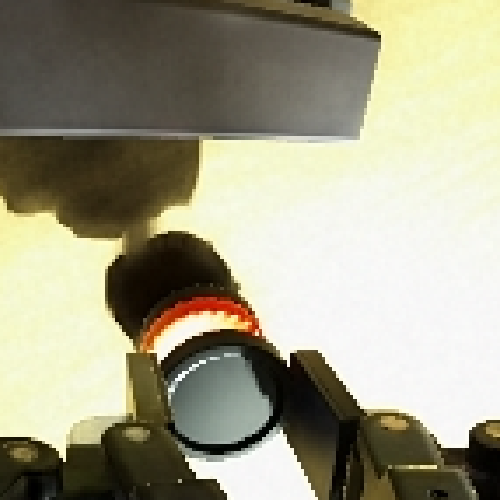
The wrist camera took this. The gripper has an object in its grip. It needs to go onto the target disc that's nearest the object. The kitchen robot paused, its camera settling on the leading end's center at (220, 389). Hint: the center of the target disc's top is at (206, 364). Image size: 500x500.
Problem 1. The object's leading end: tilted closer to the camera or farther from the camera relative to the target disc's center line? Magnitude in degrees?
2 degrees farther
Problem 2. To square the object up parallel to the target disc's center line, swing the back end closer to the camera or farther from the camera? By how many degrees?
2 degrees farther
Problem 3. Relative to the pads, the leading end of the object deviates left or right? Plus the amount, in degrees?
Unclear from this view: somewhere between 8 degrees left and 21 degrees right. A closer look or another angle would help.
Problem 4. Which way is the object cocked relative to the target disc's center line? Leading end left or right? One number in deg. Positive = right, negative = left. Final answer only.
1
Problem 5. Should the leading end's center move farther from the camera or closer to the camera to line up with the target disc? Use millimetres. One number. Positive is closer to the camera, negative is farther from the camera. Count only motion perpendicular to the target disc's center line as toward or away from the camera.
-6
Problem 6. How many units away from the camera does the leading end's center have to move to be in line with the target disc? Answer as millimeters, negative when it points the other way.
6
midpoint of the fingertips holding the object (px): (219, 391)
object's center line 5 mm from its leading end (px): (223, 402)
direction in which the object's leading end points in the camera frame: [-0.03, -0.46, 0.89]
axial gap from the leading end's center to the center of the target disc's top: 18 mm
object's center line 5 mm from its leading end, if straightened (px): (224, 402)
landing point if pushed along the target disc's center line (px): (206, 344)
